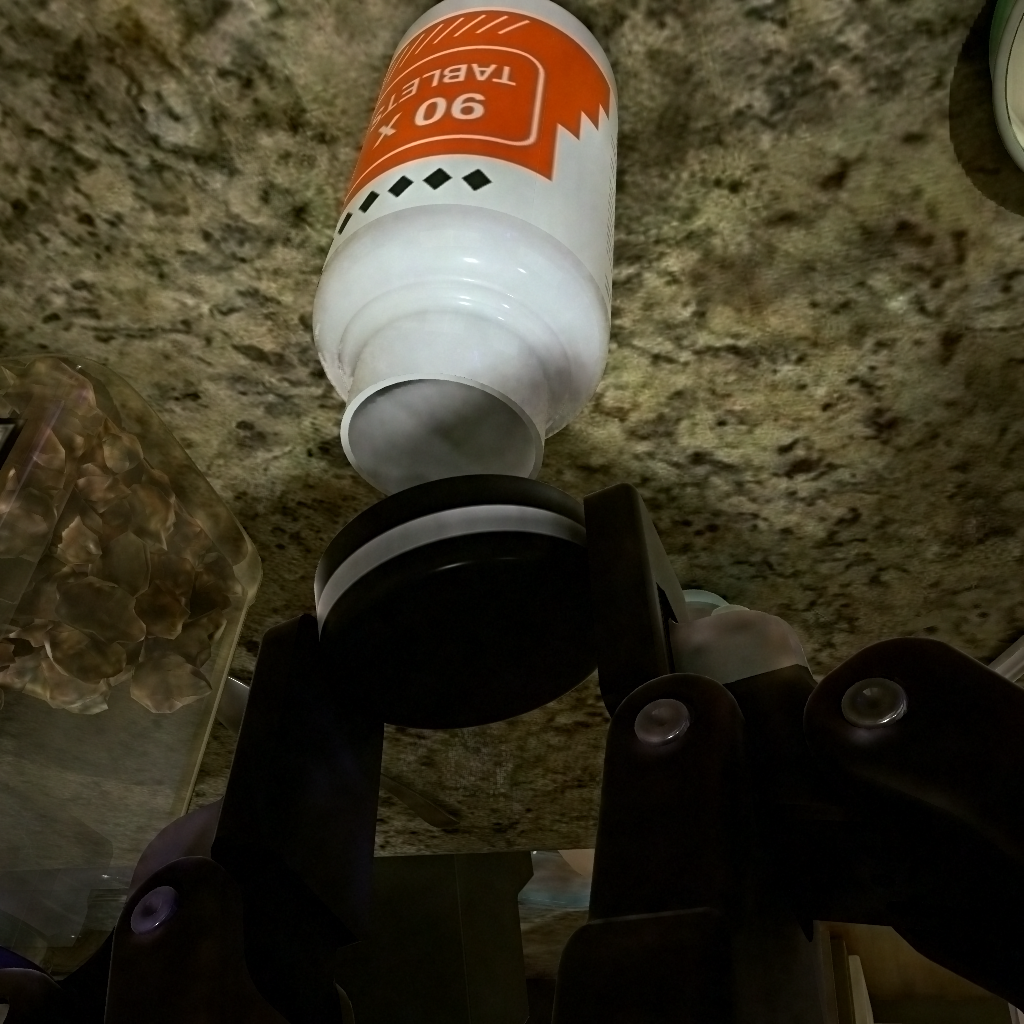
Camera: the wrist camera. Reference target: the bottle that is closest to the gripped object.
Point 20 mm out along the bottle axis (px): (423, 550)
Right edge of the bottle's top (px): (542, 464)
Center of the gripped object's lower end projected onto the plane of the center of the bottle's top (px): (478, 447)
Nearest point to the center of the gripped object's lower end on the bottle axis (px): (419, 571)
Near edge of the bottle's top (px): (452, 374)
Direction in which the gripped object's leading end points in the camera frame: [-0.20, -0.75, 0.64]
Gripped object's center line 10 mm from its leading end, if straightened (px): (451, 632)
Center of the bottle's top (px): (441, 447)
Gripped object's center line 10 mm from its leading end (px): (472, 630)
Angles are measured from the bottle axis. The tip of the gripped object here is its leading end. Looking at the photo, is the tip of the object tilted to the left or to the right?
To the left.
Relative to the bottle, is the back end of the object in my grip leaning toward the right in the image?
Yes
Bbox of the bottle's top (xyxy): [339, 373, 542, 511]
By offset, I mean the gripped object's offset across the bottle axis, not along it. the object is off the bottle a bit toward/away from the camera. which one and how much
toward, 1.6 mm
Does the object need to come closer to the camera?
No.
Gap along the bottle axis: 23.7 mm
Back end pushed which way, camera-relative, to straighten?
Away from the camera.
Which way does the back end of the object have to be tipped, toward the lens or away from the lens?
Away from the lens
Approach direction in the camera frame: [0.09, -0.77, 0.63]
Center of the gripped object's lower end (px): (460, 571)
